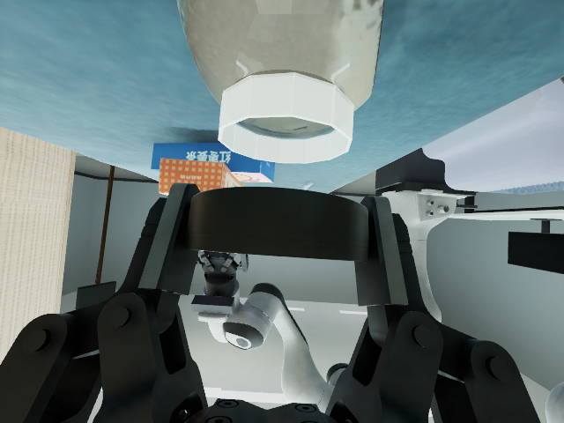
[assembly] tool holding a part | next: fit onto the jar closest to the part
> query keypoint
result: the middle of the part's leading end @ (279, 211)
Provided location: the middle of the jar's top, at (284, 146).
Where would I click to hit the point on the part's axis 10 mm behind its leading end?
(278, 236)
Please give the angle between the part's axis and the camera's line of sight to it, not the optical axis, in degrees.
79.1°
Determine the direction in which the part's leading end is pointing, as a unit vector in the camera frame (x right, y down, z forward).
[0.07, -0.98, 0.19]
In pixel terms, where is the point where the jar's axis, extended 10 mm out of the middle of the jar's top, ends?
(283, 168)
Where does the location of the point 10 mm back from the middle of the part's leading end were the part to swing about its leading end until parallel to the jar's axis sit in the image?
(278, 236)
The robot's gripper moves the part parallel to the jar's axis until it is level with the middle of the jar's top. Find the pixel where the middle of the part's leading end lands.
(284, 137)
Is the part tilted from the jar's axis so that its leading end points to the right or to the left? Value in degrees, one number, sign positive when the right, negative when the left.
0.3
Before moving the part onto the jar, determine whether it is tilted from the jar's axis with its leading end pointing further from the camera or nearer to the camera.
further
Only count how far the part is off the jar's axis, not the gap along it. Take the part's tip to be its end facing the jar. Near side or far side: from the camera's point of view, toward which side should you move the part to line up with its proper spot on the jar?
Far side
